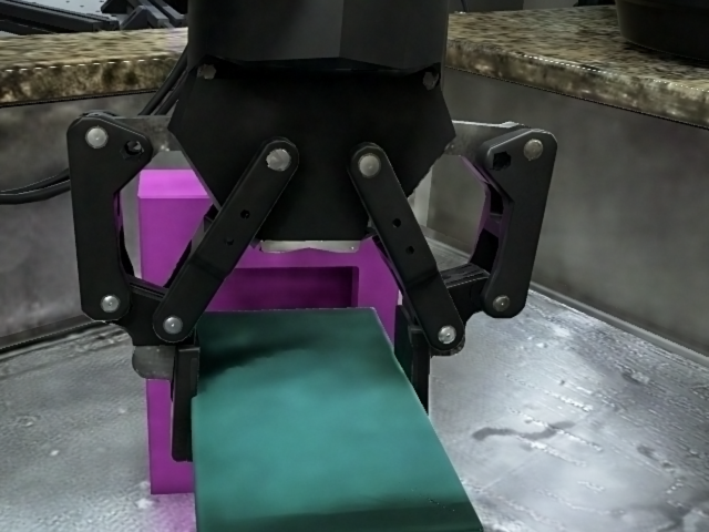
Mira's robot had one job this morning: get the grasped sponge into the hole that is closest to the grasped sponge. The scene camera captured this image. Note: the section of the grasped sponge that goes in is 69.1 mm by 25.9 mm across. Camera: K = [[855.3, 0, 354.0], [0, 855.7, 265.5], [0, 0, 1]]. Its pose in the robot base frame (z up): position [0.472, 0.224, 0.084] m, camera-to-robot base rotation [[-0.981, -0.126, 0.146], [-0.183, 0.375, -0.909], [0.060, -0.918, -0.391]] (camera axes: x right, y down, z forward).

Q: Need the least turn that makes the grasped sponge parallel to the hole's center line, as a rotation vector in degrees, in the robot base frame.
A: [-1, 0, 0]
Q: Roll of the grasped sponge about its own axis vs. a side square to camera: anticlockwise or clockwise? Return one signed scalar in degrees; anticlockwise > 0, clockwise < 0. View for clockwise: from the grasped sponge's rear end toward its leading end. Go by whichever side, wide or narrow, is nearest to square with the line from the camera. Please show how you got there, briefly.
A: Across its leading end, its midline runs from (190, 342) to (371, 334)
Square to the camera, that would run from (193, 360) to (370, 316)
So it's rolled about 13° clockwise
So: -13
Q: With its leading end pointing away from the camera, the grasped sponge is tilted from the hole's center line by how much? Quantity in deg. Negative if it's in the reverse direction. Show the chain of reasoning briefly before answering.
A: Leading end at (282, 338)
50 mm back along its center line: (300, 409)
If it were straight, that would be at (300, 411)
The difference has a component of 1.6 px nearer to the camera
At about 2.6 px/mm, that's 1.6 / 2.6 = 0.6 mm
Its rear end leans asin(0.6 / 50) = 1° that way, so its leading end points further from the camera
So: +1
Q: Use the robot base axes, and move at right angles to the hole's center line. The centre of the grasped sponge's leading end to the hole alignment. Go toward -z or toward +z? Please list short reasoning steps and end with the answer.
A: Move to the right ≈ 0.0 mm, along [-0.90, -0.36, 0.23]
Move further from the camera ≈ -5.2 mm, along [-0.22, -0.09, -0.97]
z: 0.0 × 0.23 + -5.2 × -0.97 = 5.0 mm
So: +z
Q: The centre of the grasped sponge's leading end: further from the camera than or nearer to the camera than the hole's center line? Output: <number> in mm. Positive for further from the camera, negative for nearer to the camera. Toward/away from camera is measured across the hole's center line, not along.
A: +5.2
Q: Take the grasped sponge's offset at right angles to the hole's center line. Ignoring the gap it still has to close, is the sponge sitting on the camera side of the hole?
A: No
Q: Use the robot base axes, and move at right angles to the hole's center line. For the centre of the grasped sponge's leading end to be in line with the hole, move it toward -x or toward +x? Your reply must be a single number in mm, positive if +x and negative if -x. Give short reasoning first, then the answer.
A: Move to the right ≈ 0.0 mm, along [-0.90, -0.36, 0.23]
Move further from the camera ≈ -5.2 mm, along [-0.22, -0.09, -0.97]
x: 0.0 × -0.9 + -5.2 × -0.22 = 1.1 mm
So: +1.1
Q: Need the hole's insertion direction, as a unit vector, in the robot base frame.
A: [0.37, -0.93, 0.00]
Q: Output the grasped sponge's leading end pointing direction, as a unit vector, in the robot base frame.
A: [0.36, -0.93, -0.01]
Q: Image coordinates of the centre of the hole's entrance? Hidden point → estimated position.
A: (273, 297)
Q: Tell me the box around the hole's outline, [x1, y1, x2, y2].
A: [183, 264, 360, 330]
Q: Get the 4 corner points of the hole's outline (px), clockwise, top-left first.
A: (183, 268), (360, 264), (356, 324), (184, 330)
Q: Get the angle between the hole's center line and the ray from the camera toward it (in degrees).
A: 26
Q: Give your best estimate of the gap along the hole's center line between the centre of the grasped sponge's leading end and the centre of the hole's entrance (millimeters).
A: 25.3
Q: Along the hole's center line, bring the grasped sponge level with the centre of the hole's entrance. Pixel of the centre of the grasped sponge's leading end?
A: (275, 308)
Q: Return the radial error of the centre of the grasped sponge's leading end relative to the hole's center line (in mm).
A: 5.2
